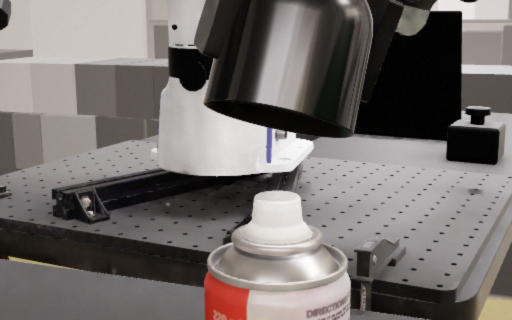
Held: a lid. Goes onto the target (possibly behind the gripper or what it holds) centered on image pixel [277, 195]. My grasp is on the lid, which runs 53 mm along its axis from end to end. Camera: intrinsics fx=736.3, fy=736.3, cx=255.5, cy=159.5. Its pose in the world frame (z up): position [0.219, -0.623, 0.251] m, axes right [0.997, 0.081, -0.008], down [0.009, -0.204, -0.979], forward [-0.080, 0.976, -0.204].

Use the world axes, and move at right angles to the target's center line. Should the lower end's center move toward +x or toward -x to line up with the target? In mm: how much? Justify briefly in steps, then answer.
Move to the right ≈ -0.4 mm, along [1.00, 0.05, 0.00]
Move further from the camera ≈ -0.2 mm, along [-0.05, 1.00, 0.00]
x: -0.4 × 1.0 + -0.2 × -0.05 = -0.4 mm
=> -x, 0.4 mm
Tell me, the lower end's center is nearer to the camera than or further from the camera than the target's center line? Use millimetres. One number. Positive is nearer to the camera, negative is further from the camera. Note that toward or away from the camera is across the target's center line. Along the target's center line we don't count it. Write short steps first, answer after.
Lower end at x=277, y=120, target at x=277, y=195
Gap along the axis ≈ 26.8 mm
Pushed straight on, it lands at x=278, y=195
Its miss has a component of 0.1 px further from the camera
Scale that way ≈ 0.71 px/mm
Offset = 0.1 / 0.71 = 0.1 mm
=> -0.1
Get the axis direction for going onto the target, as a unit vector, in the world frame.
[0.00, 0.00, -1.00]
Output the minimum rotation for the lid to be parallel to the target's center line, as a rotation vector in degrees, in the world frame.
[17, -11, 0]
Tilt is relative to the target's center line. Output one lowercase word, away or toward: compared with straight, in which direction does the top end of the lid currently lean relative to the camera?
away
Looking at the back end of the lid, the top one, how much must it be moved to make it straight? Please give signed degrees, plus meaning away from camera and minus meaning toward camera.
-17°
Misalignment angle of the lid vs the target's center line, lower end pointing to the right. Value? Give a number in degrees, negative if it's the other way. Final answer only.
-12
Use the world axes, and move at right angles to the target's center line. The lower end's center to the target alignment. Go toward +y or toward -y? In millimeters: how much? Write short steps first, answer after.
Move to the right ≈ -0.4 mm, along [1.00, 0.05, 0.00]
Move further from the camera ≈ -0.2 mm, along [-0.05, 1.00, 0.00]
y: -0.4 × 0.05 + -0.2 × 1.0 = -0.2 mm
=> -y, 0.2 mm
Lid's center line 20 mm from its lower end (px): x=289, y=64
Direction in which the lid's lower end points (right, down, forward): [-0.21, 0.97, -0.08]
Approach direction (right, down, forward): [0.01, 0.98, 0.20]
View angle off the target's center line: 75°
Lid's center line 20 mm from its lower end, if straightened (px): x=277, y=62
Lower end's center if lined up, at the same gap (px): x=276, y=120
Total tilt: 20°
